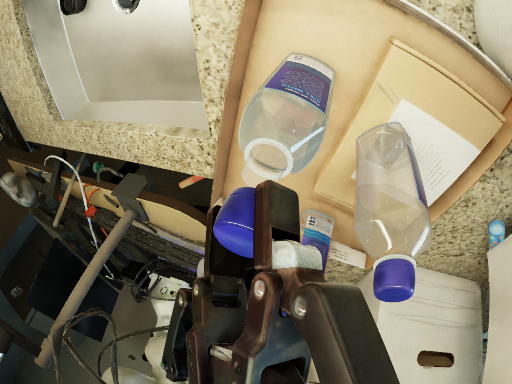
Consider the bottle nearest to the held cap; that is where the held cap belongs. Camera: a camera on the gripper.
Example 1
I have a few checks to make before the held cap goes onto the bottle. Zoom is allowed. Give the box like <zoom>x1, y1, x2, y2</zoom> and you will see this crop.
<zoom>200, 140, 330, 270</zoom>
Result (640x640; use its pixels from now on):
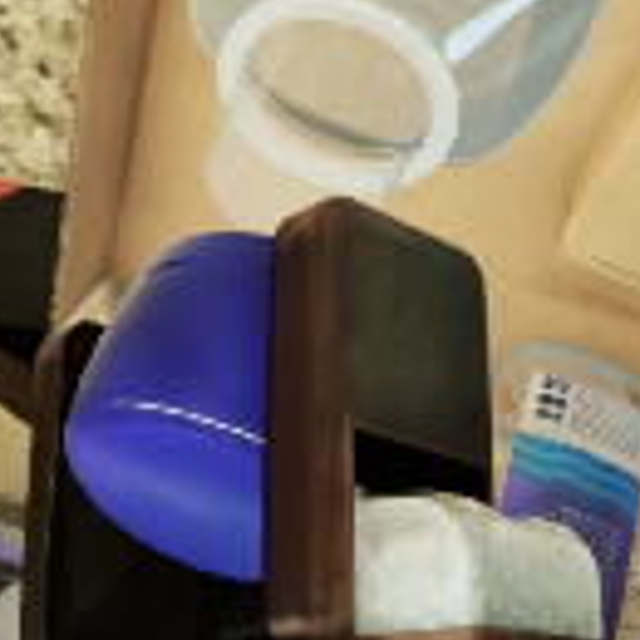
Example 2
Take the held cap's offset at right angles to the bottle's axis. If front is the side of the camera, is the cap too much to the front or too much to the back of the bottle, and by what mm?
Too much to the front, 7 mm.
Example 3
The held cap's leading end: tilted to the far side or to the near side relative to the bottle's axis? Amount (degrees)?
near side, 1 degree
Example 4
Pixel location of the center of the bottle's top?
[293, 189]
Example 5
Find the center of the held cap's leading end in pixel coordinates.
[277, 332]
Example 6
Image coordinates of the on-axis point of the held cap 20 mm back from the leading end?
[208, 489]
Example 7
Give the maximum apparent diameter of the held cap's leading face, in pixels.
293 px
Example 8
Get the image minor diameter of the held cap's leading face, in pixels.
175 px
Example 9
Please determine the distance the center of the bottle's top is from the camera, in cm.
14.7 cm
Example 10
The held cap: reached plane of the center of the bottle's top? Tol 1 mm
no
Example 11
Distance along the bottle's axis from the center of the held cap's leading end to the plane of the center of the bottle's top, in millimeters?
26 mm
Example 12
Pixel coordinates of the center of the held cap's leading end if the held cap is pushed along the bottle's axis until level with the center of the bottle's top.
[347, 168]
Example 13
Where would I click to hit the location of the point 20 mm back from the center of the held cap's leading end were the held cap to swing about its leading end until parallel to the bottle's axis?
[210, 489]
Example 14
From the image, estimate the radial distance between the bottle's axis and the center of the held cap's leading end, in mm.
9 mm
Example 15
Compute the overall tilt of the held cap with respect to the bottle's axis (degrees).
1 degree
